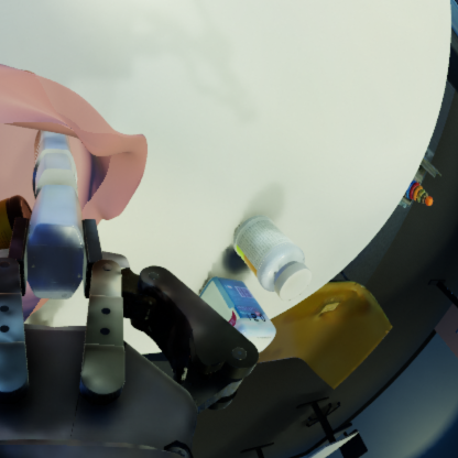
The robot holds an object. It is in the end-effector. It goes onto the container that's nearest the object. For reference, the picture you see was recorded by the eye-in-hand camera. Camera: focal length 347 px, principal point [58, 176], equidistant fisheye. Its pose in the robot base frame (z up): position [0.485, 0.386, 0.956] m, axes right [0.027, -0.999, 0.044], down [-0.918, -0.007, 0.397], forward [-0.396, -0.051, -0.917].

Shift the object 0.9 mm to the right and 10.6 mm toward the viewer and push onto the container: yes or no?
No. Swing the object's tail end 3° to the right, pivoting on its leading end. Then make that move, and guide it straight on.
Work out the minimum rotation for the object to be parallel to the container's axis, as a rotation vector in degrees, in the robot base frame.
[3, -1, 0]
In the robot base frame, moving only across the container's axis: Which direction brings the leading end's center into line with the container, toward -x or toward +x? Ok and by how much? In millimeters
+x, 10.6 mm
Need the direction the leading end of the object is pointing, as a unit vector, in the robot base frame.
[-0.02, -0.06, -1.00]
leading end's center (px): [56, 220]
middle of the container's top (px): [56, 200]
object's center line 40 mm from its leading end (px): [55, 259]
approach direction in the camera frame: [-0.04, -0.40, 0.92]
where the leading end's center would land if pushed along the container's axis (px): [56, 216]
